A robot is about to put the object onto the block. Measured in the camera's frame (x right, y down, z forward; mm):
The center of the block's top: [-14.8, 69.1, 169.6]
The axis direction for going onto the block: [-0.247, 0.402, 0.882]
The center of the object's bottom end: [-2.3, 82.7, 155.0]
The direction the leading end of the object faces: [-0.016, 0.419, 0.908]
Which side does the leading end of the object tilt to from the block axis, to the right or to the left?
right

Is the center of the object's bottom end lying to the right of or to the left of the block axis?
right

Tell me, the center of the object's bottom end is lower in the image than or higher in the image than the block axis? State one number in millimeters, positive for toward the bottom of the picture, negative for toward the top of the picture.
18.3

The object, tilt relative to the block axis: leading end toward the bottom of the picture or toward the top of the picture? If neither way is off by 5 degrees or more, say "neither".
neither
